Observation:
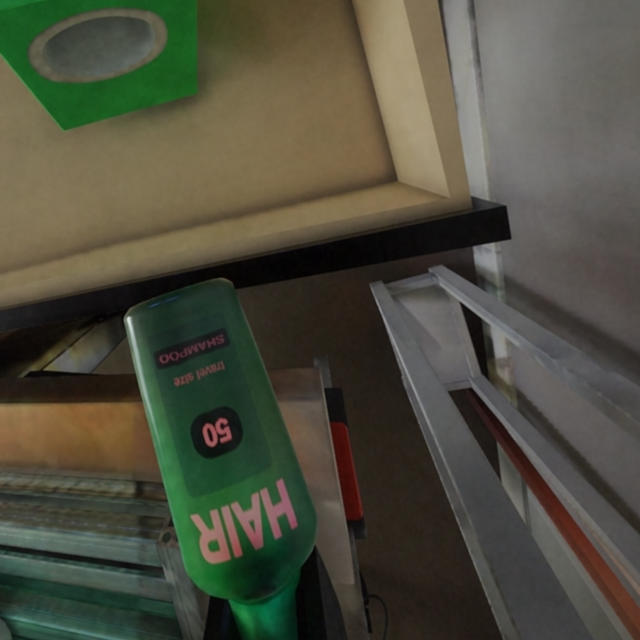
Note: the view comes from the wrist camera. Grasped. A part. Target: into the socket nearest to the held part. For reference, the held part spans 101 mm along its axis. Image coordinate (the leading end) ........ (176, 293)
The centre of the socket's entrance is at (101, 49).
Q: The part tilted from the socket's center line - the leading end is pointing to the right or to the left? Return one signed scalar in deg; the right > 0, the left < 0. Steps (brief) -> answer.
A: Leading end at (176, 293)
50 mm back along its center line: (222, 442)
If it were straight, that would be at (221, 438)
The difference has a component of 0.6 px to the left
At about 3.1 px/mm, that's 0.6 / 3.1 = 0.2 mm
Its rear end leans asin(0.2 / 50) = 0° that way
Final answer: 0

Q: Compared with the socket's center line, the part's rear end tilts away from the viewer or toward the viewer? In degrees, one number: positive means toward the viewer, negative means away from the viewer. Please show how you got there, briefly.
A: Leading end at (176, 293)
50 mm back along its center line: (222, 442)
If it were straight, that would be at (221, 438)
The difference has a component of 4.4 px toward the viewer
At about 1.26 px/mm, that's 4.4 / 1.26 = 3.5 mm
Its rear end leans asin(3.5 / 50) = 4° that way, so its leading end points away from the viewer
Final answer: 4

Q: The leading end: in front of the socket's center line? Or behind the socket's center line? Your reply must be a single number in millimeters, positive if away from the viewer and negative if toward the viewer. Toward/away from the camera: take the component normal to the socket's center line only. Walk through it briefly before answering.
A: Leading end at (176, 293), socket at (101, 49)
Gap along the axis ≈ 102.0 mm
Pushed straight in, it lands at (102, 54)
Its miss has a component of 5.6 px away from the viewer
Scale that way ≈ 1.87 px/mm
Offset = 5.6 / 1.87 = 3.0 mm
Final answer: 3.0
